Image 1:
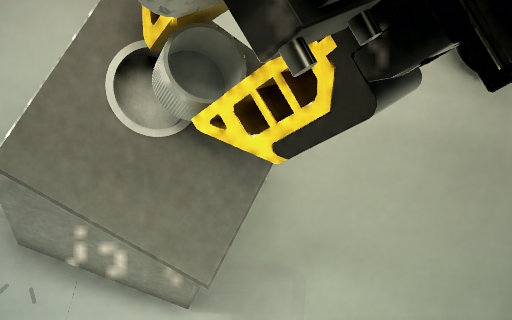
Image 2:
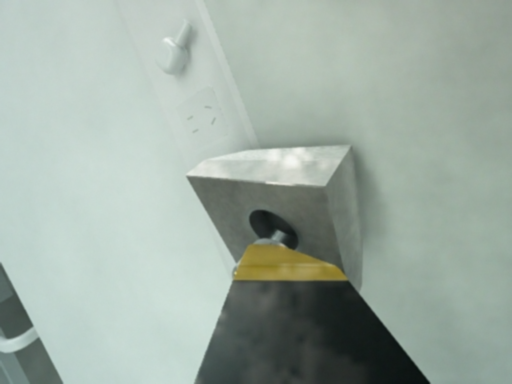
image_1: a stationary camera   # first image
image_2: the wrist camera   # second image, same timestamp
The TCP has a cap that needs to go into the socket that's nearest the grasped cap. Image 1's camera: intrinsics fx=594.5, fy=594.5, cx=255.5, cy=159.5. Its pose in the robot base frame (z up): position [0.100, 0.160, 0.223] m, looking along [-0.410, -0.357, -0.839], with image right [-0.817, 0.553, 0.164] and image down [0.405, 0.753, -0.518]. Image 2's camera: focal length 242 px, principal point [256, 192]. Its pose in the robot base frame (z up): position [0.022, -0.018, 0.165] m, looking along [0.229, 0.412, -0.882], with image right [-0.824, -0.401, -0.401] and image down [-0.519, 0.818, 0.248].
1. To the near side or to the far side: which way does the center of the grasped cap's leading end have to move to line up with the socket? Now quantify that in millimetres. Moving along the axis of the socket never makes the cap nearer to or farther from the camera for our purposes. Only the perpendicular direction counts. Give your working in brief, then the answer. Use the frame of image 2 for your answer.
Image 2: leading end at [276, 258], socket at [272, 231]
Image 1: leading end at [190, 84], socket at [155, 87]
Let g be the gap along the axis, d the offset away from image 2's camera, and s the offset to the right in image 2
s ≈ 9.0 mm
In image 2 it looks 9.7 mm out along the axis: 0.86 g + 0.51 d - 0.02 s = 9.7
In image 1 it looks 6.7 mm across the axis (down is positive): 0.94 d + 0.35 s = 6.7
Solving: g = 9.2 mm, d = 3.8 mm
Answer: Near side, 3.8 mm
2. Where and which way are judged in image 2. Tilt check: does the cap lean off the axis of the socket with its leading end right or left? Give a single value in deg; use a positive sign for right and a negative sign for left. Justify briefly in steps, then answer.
Leading end at [276, 258]
10 mm back along its center line: [266, 272]
If it were straight, that would be at [265, 274]
The difference has a component of 0.0 px right
At about 2.15 px/mm, that's 0.0 / 2.15 = 0.0 mm
Its rear end leans asin(0.0 / 10) = 0° that way
Answer: 0
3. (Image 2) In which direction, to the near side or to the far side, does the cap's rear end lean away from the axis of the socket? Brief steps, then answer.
Leading end at [276, 258]
10 mm back along its center line: [266, 272]
If it were straight, that would be at [265, 274]
The difference has a component of 1.2 px to the near side
At about 0.82 px/mm, that's 1.2 / 0.82 = 1.5 mm
Its rear end leans asin(1.5 / 10) = 9° that way, so its leading end points to the far side
Answer: Near side
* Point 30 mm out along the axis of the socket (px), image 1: [180, 67]
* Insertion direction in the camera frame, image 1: [-0.41, 0.10, 0.91]
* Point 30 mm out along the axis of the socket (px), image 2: [238, 278]
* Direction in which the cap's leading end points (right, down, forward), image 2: [0.50, -0.51, 0.69]
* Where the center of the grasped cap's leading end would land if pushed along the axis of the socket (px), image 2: [284, 244]
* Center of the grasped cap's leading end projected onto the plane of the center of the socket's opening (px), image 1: [182, 90]
